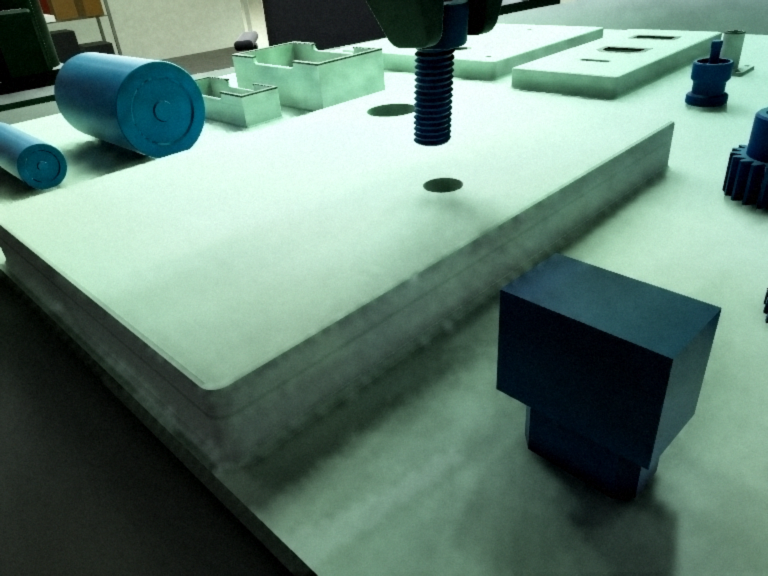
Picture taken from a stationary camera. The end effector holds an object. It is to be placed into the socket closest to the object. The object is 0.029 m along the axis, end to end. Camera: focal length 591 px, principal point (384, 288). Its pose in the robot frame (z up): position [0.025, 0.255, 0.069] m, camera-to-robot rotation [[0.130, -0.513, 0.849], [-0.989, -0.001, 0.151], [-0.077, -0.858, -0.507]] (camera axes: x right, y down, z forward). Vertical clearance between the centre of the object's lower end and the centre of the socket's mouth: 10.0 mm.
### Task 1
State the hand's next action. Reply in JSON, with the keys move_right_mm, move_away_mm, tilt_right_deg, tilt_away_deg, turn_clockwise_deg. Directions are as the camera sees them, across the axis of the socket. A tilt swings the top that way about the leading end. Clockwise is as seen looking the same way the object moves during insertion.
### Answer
{"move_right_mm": 2.1, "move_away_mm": -1.2, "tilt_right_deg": -3, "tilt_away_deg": 3, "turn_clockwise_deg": 0}

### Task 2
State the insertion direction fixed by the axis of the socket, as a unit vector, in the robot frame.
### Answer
[0.00, 0.00, -1.00]

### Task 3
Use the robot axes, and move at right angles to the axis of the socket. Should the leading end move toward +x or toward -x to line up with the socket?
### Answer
-x

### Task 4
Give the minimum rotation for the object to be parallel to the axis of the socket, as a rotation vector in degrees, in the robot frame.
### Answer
[-4, 3, 0]

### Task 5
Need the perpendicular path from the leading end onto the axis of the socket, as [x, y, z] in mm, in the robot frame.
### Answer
[-1.1, -2.2, 0.0]

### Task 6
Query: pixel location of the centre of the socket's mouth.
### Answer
(442, 184)

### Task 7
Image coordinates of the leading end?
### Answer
(432, 140)

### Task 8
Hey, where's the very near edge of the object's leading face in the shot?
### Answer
(432, 147)

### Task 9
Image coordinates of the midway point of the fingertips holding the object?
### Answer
(443, 39)

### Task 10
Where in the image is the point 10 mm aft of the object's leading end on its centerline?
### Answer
(433, 94)

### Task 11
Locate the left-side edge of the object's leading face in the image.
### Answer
(413, 140)

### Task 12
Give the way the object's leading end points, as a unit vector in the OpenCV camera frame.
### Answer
[0.02, 0.83, 0.56]

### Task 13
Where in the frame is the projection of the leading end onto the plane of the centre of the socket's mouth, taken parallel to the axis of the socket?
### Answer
(433, 183)
